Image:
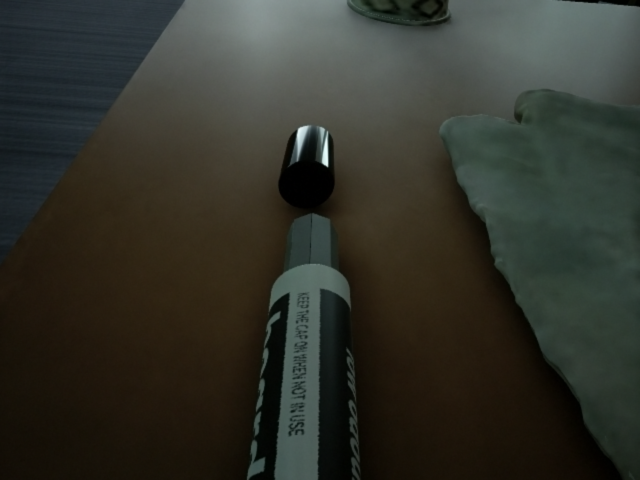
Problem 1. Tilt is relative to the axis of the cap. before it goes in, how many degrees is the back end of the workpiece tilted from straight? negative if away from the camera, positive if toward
+5°
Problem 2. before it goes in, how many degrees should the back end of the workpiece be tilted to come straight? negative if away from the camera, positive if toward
-5°
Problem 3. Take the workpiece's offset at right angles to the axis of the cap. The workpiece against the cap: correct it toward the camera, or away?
toward the camera
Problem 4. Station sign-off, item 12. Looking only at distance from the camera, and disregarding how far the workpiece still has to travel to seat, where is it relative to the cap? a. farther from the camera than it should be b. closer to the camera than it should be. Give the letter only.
a
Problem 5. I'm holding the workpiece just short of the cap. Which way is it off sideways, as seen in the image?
Right.
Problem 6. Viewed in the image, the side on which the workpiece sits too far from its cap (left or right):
Right
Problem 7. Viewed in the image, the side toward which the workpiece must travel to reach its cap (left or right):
Left
